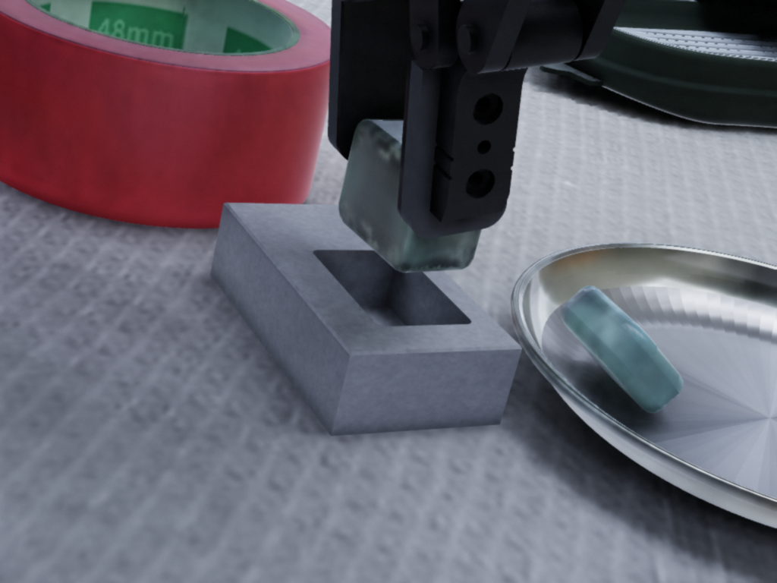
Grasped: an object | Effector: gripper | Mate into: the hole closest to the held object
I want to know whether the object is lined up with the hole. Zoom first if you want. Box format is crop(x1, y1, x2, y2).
crop(260, 120, 570, 430)
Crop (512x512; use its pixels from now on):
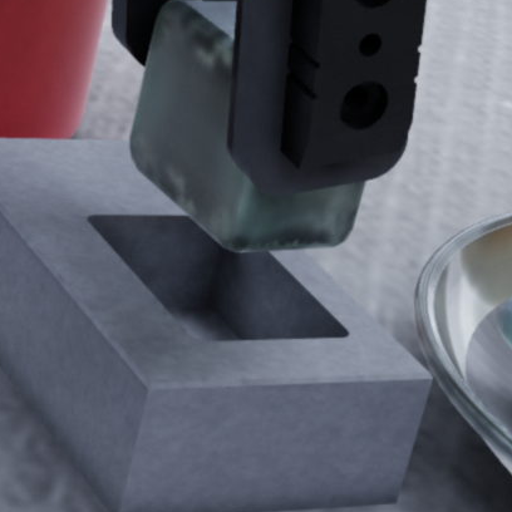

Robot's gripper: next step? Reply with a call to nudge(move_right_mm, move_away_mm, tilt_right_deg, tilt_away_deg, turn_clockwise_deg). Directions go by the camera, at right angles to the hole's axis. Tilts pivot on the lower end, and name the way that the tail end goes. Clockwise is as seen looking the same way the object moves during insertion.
nudge(-0.1, 0.4, 0, 0, 5)

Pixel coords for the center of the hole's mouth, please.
(215, 274)

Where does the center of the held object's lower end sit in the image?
(232, 207)

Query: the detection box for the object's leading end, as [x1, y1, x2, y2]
[123, 160, 345, 260]

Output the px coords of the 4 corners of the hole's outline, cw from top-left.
(82, 214), (232, 215), (354, 337), (195, 341)

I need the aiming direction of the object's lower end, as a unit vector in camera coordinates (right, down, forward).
[-0.22, 0.88, 0.42]

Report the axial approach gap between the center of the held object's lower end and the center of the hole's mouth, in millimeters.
10.3

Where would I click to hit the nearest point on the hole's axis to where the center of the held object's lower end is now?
(231, 206)

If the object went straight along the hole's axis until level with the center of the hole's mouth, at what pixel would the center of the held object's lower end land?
(215, 275)

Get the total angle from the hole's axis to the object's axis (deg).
1
